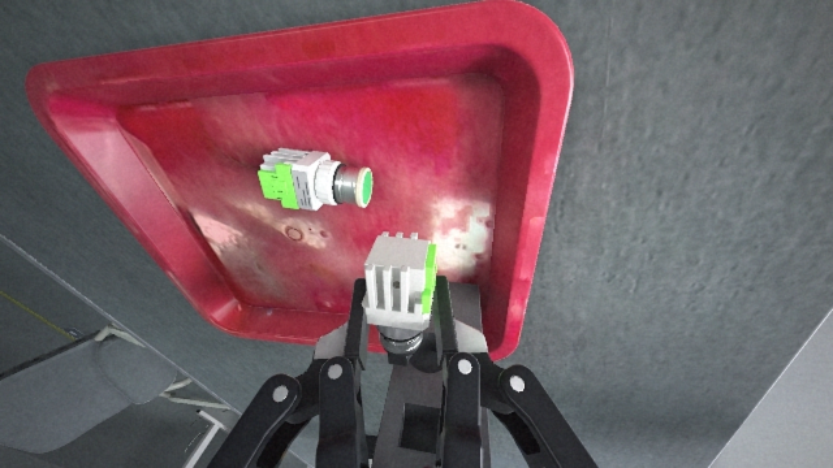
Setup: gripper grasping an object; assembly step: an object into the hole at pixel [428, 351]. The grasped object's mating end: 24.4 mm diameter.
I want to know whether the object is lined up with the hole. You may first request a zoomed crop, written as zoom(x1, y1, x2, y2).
zoom(310, 180, 570, 440)
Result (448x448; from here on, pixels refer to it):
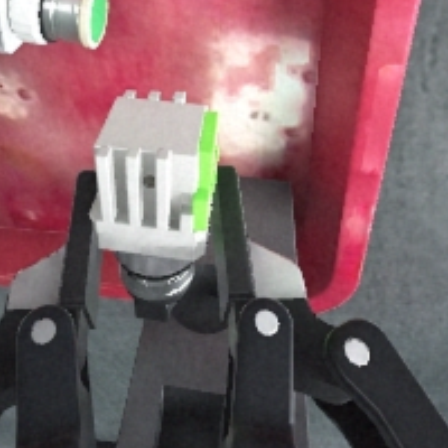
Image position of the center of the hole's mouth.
(204,296)
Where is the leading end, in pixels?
(157,292)
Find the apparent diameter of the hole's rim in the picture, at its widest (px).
76
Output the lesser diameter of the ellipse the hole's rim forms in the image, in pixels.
70
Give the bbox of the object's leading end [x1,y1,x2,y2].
[133, 263, 178, 324]
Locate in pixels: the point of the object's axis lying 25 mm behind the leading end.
(156,243)
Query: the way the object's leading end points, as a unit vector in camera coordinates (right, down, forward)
[-0.03, 0.84, 0.54]
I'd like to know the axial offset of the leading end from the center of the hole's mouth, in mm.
16.1
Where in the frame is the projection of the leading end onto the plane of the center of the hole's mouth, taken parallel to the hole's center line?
(157,317)
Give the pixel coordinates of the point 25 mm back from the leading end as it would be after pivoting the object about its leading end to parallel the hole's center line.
(157,246)
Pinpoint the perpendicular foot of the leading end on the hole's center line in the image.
(207,270)
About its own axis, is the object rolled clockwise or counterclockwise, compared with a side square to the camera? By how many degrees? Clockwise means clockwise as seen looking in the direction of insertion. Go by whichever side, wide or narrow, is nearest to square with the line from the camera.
11° clockwise
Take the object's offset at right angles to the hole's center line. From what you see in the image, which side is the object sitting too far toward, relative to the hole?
The left
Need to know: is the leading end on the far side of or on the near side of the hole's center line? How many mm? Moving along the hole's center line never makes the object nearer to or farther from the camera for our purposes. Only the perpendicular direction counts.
9.2 mm to the near side
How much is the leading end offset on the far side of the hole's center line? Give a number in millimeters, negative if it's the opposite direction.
-9.2
